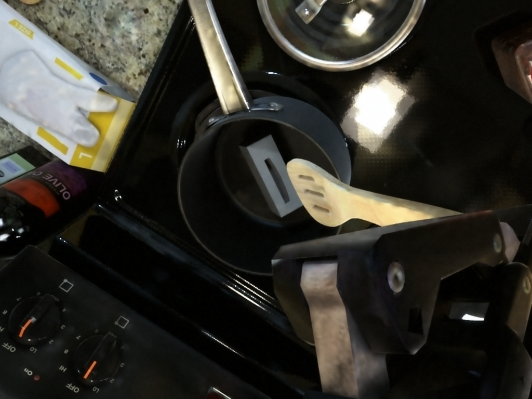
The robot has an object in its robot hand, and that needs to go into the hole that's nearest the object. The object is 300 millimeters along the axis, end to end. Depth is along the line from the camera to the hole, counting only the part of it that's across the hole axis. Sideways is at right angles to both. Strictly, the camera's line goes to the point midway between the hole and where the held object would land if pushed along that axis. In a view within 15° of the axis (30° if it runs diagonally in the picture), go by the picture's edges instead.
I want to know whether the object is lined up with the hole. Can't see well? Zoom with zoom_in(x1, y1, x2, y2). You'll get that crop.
zoom_in(210, 20, 460, 270)
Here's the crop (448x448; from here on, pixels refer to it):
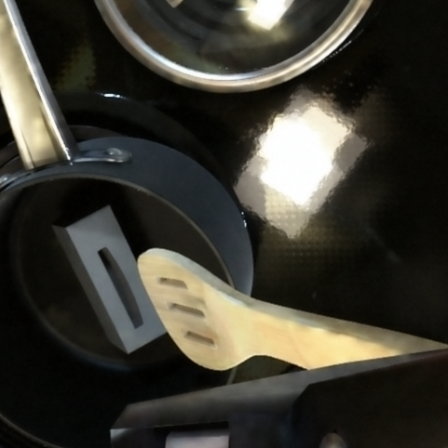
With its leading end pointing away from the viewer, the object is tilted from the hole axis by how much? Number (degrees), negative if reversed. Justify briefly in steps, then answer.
If it were straight, the object would be seen about 20° from end-on
It's seen about 19° from end-on
Its rear end leans 20 - 19 = 1° toward the viewer, so its leading end points away from the viewer
So: +1
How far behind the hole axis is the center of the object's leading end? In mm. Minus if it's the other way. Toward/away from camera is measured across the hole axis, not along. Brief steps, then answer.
Leading end at (155, 298), hole at (122, 287)
Gap along the axis ≈ 101.6 mm
Pushed straight in, it lands at (102, 276)
Its miss has a component of 22.9 px toward the viewer
Scale that way ≈ 1.57 px/mm
Offset = 22.9 / 1.57 = 14.6 mm
So: -14.6
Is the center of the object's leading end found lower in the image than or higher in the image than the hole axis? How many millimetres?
higher, 1.3 mm
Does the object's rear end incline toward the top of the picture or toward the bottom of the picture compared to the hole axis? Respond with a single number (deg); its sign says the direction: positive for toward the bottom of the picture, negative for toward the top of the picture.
-1
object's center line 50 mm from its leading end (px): (191, 310)
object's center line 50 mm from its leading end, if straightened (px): (192, 312)
